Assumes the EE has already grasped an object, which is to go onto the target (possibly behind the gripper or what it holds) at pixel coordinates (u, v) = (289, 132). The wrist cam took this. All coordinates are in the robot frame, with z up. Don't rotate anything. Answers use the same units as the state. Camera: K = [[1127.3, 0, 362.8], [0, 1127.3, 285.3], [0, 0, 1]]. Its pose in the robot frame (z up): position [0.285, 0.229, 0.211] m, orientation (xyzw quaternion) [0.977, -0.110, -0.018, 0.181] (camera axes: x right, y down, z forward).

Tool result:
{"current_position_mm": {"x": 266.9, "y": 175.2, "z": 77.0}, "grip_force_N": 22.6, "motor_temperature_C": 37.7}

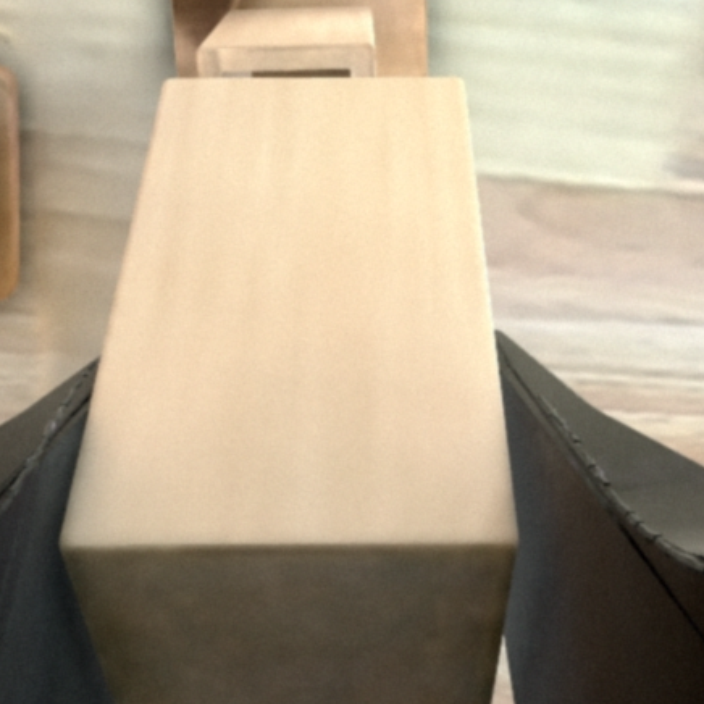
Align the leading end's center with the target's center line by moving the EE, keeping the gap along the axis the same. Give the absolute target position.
{"x": 261.3, "y": 179.3, "z": 77.0}
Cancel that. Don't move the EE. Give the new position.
{"x": 266.9, "y": 175.2, "z": 77.0}
